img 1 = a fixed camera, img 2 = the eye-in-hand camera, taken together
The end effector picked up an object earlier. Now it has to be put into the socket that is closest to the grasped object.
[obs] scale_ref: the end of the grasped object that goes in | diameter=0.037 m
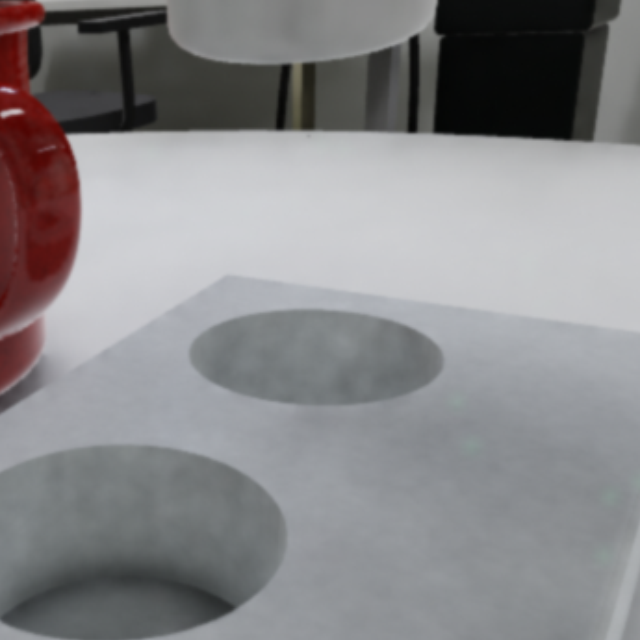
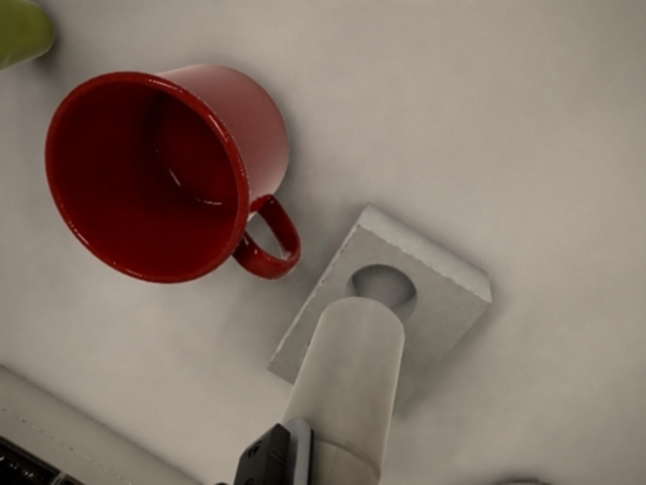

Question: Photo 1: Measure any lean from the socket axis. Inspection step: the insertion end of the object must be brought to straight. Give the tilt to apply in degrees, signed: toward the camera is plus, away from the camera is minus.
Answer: 9°

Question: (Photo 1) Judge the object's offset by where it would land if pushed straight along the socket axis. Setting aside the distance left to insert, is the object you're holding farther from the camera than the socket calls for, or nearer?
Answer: Farther

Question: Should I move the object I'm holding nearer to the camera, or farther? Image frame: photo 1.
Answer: I should move it nearer.

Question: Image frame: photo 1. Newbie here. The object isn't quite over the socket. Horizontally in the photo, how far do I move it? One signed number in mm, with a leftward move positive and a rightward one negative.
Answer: -3.7 mm

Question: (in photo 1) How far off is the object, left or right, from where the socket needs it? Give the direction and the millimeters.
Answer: 3.7 mm left
